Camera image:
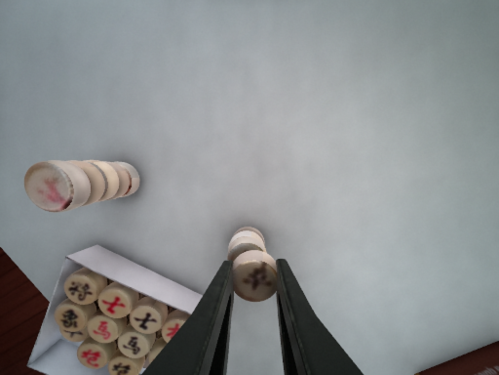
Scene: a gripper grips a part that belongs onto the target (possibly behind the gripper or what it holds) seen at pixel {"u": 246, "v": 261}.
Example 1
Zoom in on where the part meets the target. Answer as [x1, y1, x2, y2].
[200, 210, 300, 310]
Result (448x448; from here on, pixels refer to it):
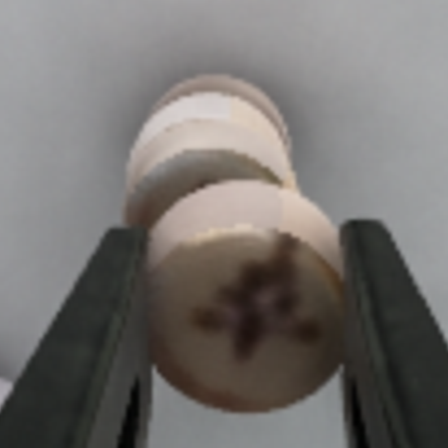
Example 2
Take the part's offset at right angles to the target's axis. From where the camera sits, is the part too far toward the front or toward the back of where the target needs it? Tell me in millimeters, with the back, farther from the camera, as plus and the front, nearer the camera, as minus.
-3 mm
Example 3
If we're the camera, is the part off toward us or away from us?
toward us
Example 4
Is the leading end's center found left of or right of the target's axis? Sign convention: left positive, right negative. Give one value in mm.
-5
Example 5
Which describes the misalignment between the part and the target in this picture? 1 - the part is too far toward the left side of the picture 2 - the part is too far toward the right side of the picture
2
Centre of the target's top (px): (210, 231)
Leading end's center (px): (245, 266)
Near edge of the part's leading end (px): (249, 174)
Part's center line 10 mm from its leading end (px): (245, 326)
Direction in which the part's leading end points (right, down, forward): [0.04, -0.21, 0.98]
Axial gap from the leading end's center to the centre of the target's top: 12 mm
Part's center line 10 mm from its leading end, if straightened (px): (245, 323)
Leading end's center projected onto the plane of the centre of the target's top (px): (245, 213)
